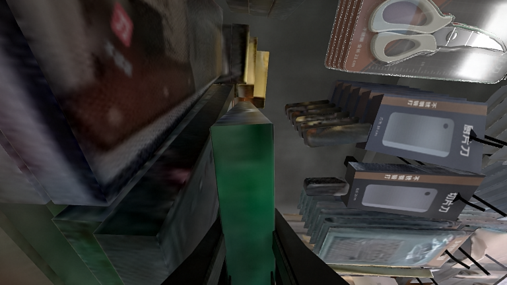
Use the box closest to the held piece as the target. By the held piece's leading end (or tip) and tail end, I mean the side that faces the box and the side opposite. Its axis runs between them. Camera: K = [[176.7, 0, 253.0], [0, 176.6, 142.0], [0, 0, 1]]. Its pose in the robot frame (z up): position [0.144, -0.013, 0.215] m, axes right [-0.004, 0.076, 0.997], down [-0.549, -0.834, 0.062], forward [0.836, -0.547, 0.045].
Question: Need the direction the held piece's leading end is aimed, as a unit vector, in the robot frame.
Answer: [-0.06, -0.10, -0.99]
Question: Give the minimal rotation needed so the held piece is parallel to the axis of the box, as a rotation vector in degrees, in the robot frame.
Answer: [6, -3, 0]
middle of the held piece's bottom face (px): x=237, y=151
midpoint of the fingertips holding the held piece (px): x=247, y=219
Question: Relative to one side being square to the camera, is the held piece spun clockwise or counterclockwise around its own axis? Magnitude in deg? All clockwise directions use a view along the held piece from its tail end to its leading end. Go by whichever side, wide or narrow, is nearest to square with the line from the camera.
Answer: 17 degrees counterclockwise
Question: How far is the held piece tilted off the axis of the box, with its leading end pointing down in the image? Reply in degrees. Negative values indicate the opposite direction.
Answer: 7
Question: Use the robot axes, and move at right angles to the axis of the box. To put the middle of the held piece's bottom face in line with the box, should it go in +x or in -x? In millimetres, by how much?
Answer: 1 mm +x
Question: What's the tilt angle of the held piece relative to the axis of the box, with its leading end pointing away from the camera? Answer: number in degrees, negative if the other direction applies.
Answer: 1
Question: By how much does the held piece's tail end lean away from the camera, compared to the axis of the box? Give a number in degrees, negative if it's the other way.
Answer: -1
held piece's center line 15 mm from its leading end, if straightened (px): x=250, y=152
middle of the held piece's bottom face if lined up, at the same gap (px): x=237, y=151
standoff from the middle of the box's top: 18 mm
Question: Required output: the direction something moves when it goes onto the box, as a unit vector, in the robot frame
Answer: [0.00, 0.00, -1.00]
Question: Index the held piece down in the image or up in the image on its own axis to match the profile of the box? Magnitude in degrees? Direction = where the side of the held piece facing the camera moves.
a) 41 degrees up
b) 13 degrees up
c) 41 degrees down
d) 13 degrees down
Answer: d
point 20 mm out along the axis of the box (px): x=239, y=151
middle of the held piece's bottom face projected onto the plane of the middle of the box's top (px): x=223, y=150
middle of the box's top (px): x=223, y=150
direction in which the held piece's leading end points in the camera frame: [-1.00, 0.06, -0.03]
